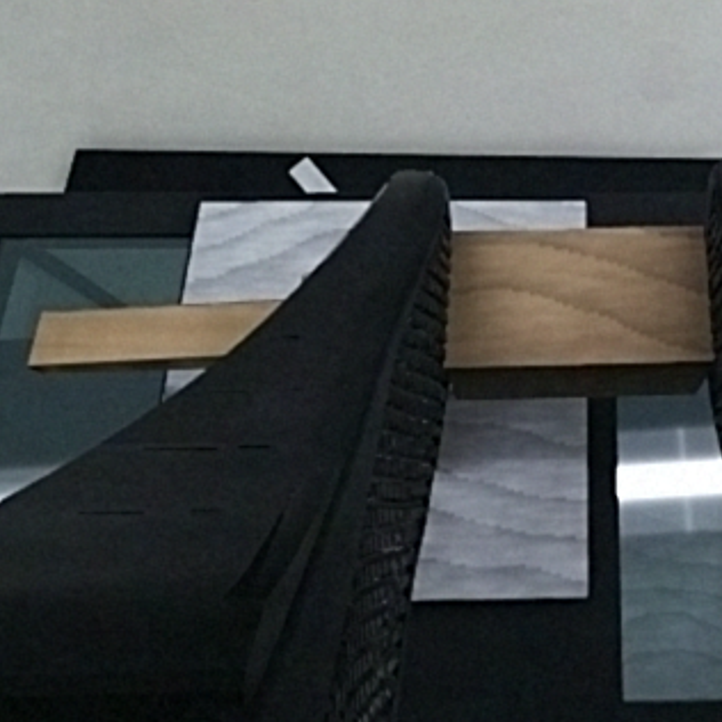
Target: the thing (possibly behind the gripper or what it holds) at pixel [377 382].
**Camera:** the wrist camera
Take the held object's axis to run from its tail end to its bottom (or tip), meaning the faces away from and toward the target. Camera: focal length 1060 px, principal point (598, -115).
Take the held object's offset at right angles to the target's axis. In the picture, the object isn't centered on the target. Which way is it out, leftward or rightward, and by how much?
Rightward, 3.8 mm

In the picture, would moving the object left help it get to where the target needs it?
Yes
